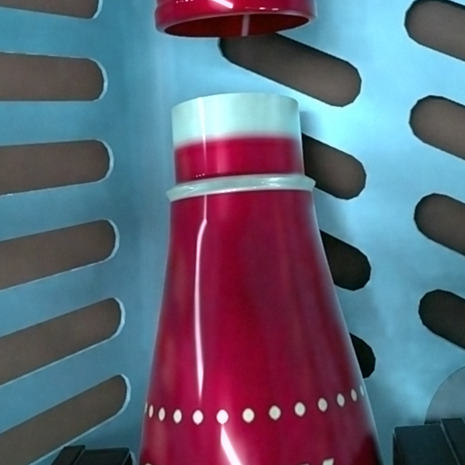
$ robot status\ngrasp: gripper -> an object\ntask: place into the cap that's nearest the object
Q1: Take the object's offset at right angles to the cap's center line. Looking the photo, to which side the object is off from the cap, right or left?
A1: Left

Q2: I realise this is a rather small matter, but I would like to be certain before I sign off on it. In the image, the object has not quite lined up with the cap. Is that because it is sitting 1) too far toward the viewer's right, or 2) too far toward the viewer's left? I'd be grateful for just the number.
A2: 2

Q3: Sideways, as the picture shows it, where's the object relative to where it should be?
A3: Too far left

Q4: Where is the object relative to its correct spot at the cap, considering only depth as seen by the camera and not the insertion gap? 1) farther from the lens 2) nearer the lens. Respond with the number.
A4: 1

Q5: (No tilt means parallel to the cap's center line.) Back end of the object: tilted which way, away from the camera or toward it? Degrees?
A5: Toward the camera, 10.8°

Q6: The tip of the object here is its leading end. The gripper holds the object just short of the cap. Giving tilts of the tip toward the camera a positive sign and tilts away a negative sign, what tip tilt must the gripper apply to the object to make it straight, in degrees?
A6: +10.8°

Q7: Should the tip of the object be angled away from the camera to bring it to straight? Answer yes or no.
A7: no
